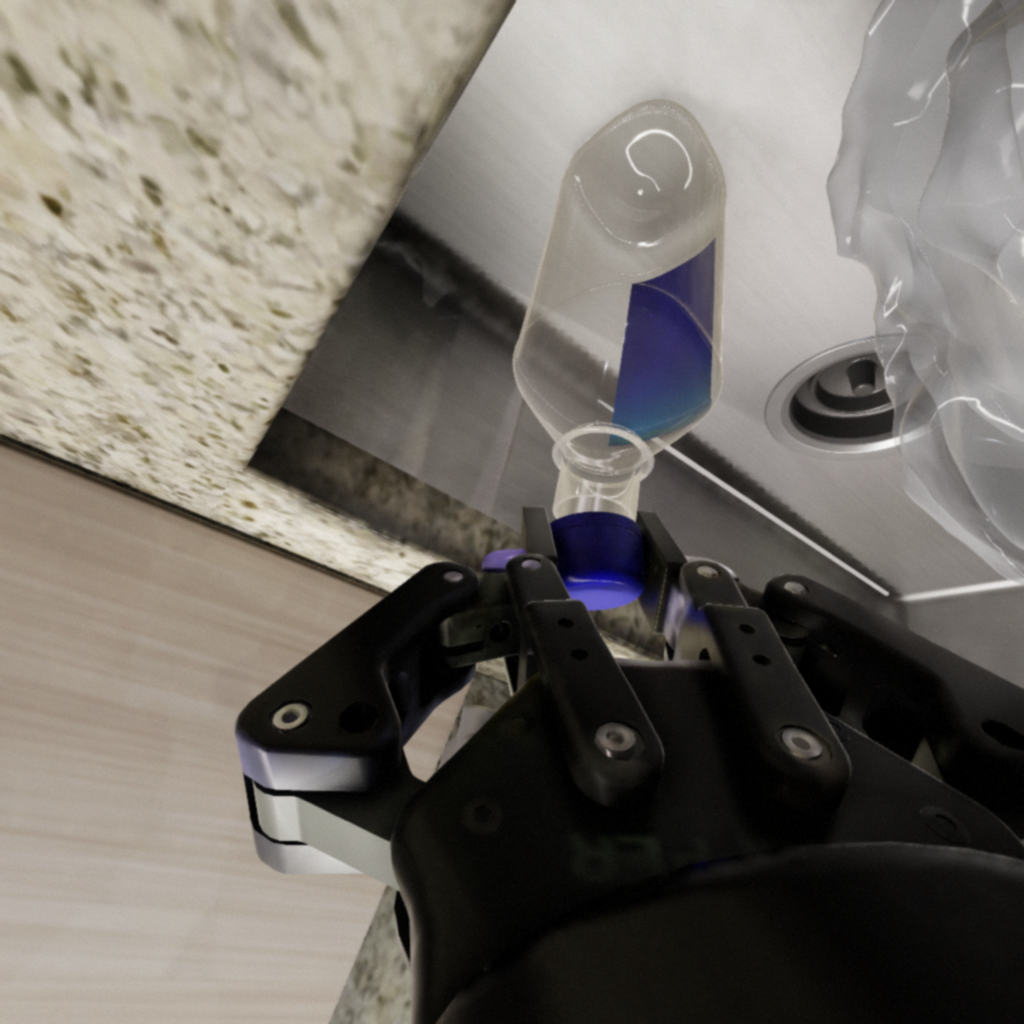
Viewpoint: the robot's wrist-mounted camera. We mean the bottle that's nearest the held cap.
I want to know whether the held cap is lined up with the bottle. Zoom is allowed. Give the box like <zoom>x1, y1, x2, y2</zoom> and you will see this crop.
<zoom>510, 460, 690, 640</zoom>
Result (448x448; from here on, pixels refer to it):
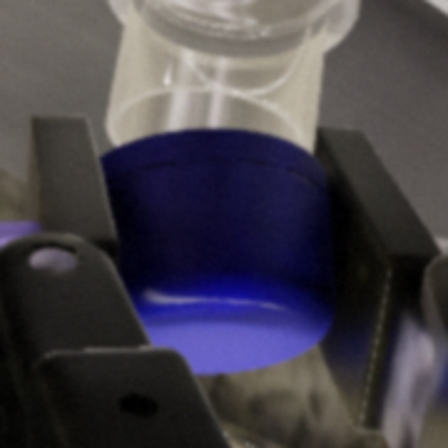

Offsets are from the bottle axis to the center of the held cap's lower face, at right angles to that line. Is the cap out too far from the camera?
Yes

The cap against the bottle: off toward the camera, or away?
away

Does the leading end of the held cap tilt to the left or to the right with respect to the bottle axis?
Left

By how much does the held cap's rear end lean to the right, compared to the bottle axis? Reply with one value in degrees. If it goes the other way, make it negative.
11
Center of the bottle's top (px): (208, 138)
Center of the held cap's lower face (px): (200, 186)
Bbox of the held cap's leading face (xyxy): [78, 126, 324, 237]
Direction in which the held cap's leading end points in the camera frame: [0.01, -0.87, 0.49]
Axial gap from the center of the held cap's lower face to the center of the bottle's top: 4.9 mm
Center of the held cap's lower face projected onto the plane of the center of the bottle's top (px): (205, 151)
